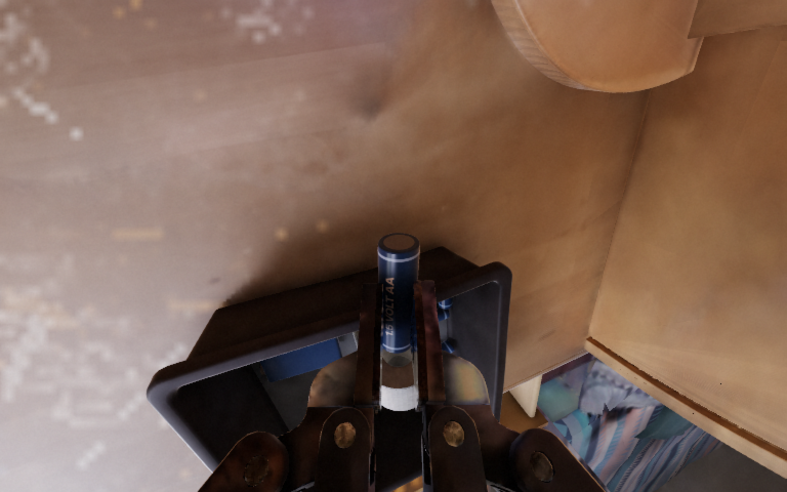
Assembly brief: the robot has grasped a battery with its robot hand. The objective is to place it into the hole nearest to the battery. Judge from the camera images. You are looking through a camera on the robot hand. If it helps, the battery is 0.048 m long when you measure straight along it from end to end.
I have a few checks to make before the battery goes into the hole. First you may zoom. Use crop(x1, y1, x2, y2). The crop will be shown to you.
crop(310, 230, 490, 410)
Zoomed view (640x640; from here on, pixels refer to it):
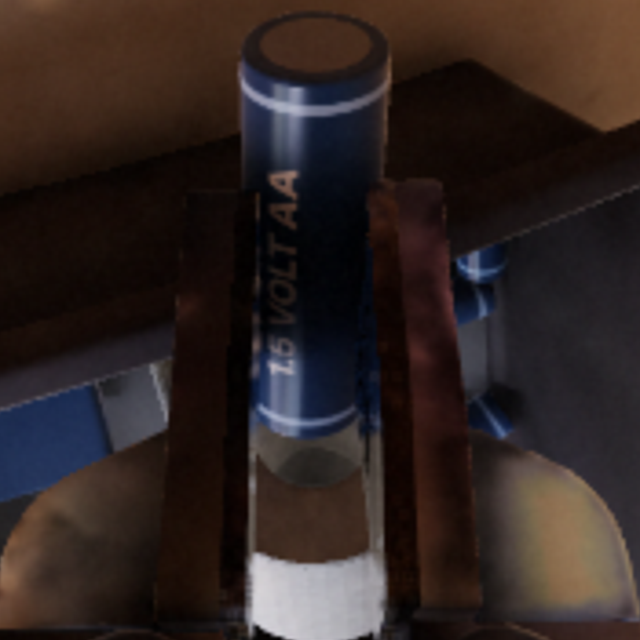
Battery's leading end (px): (305, 396)
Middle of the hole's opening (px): (312, 426)
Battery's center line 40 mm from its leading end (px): (309, 110)
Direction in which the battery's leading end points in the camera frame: [-0.01, 0.87, 0.50]
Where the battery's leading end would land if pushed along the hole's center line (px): (310, 448)

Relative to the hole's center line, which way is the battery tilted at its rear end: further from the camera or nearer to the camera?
Further

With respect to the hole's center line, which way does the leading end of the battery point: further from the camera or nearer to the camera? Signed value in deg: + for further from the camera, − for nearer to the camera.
-13

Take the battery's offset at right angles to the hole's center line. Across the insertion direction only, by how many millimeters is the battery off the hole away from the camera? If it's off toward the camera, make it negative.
-2.9 mm

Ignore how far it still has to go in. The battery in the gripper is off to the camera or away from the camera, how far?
To the camera, 2.9 mm.
